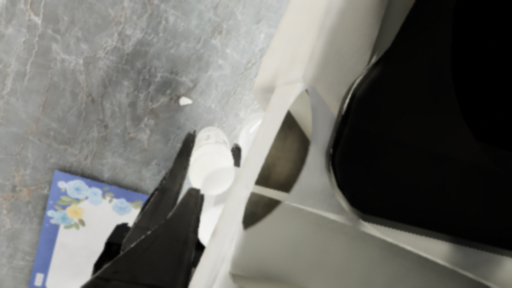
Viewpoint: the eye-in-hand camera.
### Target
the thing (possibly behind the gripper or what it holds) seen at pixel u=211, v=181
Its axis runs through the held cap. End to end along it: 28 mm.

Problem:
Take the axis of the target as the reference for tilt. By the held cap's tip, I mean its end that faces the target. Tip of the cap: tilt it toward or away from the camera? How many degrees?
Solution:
Away, 4°
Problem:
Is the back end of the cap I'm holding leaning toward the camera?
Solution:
No.
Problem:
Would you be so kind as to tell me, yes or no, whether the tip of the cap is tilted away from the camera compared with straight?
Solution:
No
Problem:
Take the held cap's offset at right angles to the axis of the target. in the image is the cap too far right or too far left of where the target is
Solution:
too far right
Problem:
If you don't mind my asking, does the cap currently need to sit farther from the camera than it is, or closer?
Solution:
farther
